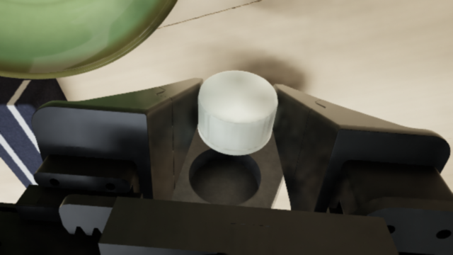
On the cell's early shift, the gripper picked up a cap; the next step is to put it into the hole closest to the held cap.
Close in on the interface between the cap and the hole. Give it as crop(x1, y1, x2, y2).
crop(130, 50, 310, 230)
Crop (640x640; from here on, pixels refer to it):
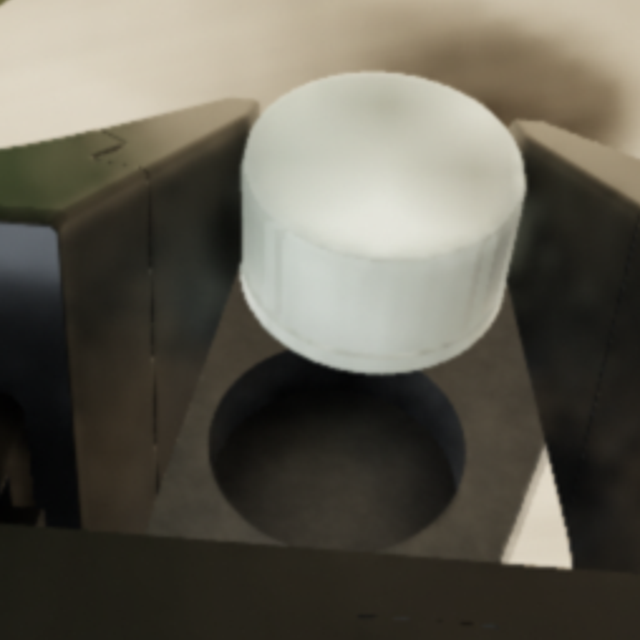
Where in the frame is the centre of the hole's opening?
(337, 441)
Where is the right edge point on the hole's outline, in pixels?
(465, 454)
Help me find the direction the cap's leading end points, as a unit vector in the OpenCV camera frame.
[-0.06, 0.68, 0.74]
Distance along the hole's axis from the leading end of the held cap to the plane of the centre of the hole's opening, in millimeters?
33 mm
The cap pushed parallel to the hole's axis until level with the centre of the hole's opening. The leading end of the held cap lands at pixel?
(355, 432)
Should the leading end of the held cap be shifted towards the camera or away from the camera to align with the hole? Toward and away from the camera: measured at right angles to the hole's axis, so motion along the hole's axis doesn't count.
towards
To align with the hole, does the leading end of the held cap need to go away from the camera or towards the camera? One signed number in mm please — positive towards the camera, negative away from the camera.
2
